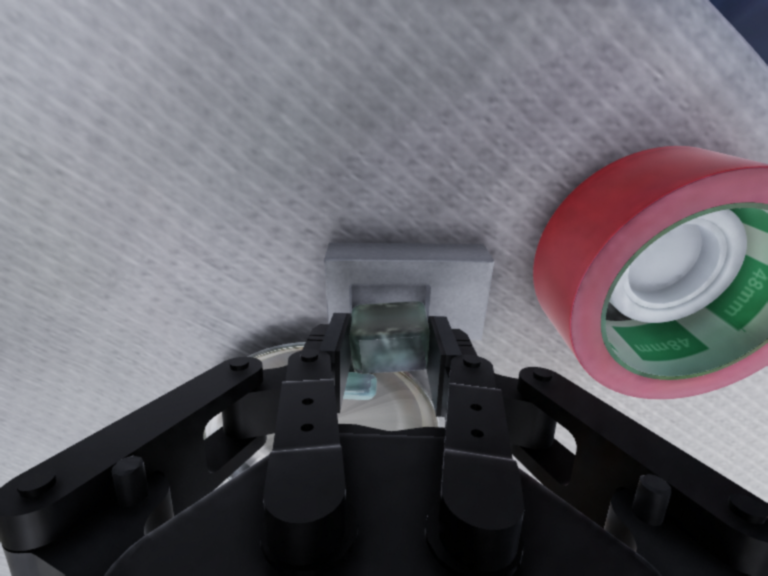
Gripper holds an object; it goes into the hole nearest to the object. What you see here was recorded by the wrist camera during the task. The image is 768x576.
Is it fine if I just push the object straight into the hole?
No. Roll the object 5 degrees clockwise, as seen from its rear end. Then slide it straight in.

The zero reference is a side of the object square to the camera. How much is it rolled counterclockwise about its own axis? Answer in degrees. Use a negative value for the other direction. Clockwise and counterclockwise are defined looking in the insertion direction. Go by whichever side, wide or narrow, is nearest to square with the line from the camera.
+2

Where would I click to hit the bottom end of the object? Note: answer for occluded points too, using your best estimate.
[389, 319]

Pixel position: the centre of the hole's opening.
[389, 307]

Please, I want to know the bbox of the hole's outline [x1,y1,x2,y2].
[349, 283, 431, 329]

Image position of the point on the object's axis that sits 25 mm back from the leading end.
[390, 354]

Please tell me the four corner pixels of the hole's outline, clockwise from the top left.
[349, 283], [431, 284], [427, 329], [350, 328]

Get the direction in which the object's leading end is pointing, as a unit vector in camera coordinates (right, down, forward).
[0.00, -0.47, 0.88]

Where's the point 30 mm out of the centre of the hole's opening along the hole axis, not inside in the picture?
[391, 346]

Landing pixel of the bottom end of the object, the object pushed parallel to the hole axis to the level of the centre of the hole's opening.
[388, 307]

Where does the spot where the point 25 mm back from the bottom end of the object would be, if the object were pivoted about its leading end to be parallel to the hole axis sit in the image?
[390, 354]
